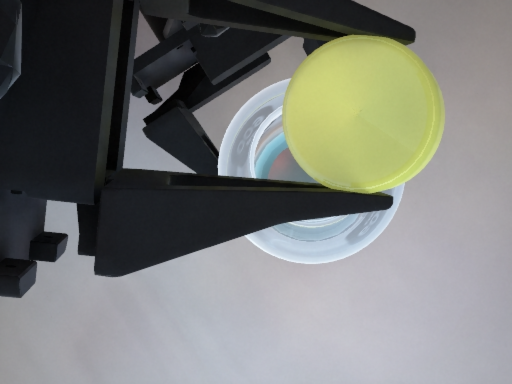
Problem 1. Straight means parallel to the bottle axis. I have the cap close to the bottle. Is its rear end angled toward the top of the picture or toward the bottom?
Bottom
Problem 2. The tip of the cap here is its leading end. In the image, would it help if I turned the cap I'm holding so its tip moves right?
No
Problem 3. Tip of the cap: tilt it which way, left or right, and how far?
14.4° to the left
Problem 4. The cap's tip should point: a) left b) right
a
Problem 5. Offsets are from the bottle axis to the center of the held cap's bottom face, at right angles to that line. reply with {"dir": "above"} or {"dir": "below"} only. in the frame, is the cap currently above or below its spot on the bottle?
{"dir": "above"}
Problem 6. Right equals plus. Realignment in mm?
-16 mm
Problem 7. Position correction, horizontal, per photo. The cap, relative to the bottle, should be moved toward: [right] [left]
Left
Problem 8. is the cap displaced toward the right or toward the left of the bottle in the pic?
toward the right
